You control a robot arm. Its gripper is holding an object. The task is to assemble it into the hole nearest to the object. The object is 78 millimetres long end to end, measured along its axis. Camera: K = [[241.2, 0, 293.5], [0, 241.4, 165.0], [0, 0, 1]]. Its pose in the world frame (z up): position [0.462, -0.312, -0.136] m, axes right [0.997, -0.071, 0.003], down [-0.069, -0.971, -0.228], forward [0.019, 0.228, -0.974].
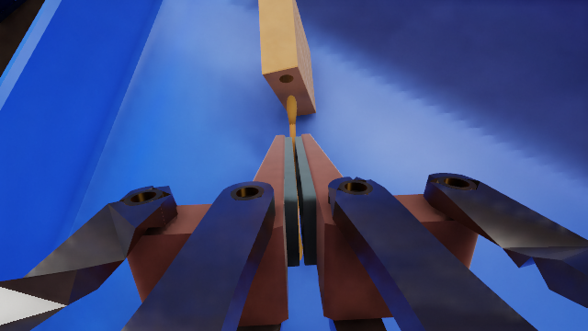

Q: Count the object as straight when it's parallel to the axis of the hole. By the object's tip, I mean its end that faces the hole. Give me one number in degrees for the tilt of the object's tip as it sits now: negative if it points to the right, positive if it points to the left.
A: -2°

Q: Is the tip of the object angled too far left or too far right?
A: Too far right

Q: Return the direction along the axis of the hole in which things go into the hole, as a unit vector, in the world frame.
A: [0.00, 1.00, 0.00]

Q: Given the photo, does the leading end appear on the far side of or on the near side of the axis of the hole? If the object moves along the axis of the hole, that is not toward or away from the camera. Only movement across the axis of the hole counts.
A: far side

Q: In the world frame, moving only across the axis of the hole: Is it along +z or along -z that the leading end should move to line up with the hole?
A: +z

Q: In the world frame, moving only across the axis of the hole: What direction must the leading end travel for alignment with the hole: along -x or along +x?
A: -x

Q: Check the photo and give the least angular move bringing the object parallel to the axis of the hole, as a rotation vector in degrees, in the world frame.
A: [-15, 0, 1]

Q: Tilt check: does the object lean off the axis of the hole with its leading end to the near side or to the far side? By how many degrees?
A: near side, 15°

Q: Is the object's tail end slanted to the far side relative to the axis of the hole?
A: yes

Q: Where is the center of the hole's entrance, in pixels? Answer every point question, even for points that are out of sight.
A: [286, 78]

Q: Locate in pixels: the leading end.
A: [291, 95]

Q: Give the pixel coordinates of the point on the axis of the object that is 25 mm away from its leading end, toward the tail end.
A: [293, 149]

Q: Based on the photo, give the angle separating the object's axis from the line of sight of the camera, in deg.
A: 76°

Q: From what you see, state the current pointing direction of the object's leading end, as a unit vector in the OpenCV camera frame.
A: [-0.04, -1.00, -0.04]

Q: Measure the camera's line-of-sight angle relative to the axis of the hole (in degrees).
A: 57°

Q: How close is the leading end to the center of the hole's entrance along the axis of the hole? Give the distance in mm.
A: 3.2 mm

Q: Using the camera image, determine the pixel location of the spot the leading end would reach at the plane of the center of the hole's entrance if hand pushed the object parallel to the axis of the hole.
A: [290, 89]
